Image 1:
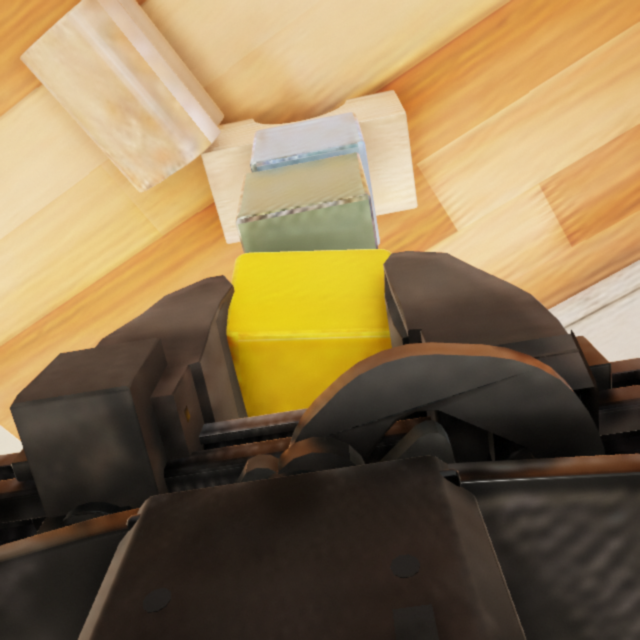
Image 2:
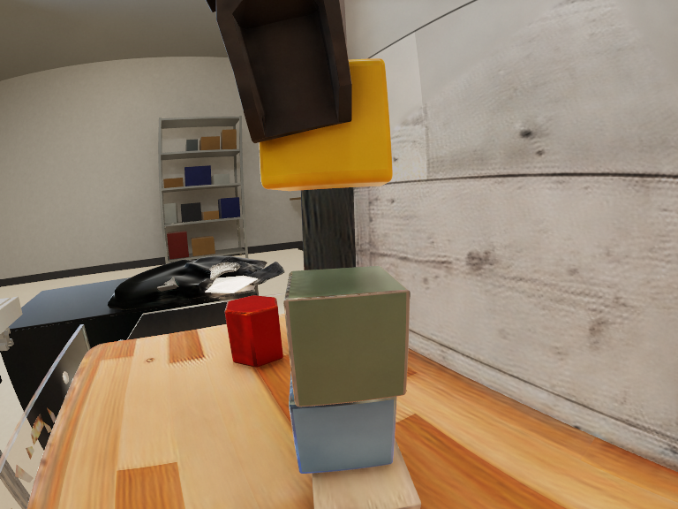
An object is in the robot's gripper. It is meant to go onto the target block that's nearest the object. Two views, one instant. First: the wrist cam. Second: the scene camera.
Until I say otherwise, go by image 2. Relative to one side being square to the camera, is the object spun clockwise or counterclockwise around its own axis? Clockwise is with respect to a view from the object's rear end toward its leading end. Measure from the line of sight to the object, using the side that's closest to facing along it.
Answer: clockwise

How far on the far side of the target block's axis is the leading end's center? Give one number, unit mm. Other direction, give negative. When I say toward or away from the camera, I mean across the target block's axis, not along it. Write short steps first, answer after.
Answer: Image 2: leading end at [330, 186], target block at [341, 279]
Image 1: leading end at [315, 317], target block at [314, 266]
Let g be the gap along the axis, d the offset away from image 2's camera, and s the offset to the right in image 2
s ≈ -1.7 mm
In image 2 it looks 23.8 mm out along the axis: 0.97 g + 0.24 d = 23.8
In image 1 it looks -0.4 mm across the axis (right is positive): 1.0 d + 0.05 s = -0.4
Solving: g = 24.6 mm, d = -0.3 mm
Answer: -0.3

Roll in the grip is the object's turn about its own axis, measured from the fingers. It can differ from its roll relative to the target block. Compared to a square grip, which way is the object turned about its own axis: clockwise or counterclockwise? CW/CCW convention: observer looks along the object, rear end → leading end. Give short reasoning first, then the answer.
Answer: Across its leading end, its midline runs from [276, 190] to [387, 184]
Square in the fingers, that would run from [274, 190] to [386, 184]
So it's rolled about 9° clockwise
Answer: clockwise

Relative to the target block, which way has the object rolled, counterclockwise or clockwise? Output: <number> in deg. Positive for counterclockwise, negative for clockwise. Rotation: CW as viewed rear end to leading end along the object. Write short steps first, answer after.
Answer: Across its leading end, its midline runs from [276, 190] to [387, 184]
Matched to the target block, that would run from [274, 190] to [386, 184]
So it's rolled about 10° clockwise
Answer: -10

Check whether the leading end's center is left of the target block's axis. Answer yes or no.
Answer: yes

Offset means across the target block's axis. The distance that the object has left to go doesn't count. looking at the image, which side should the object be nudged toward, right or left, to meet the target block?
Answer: right

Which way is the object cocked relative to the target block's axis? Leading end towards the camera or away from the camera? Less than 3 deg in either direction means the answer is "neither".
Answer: neither
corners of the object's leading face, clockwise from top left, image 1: [236, 250], [391, 246], [386, 376], [248, 380]
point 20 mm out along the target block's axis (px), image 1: [317, 312]
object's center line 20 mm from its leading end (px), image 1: [318, 377]
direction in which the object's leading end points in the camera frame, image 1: [-0.03, -0.52, 0.86]
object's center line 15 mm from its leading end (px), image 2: [328, 130]
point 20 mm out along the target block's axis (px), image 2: [338, 204]
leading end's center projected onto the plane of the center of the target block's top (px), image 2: [335, 279]
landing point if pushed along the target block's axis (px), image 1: [312, 260]

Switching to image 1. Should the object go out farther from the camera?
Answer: Yes

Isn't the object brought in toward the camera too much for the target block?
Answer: Yes
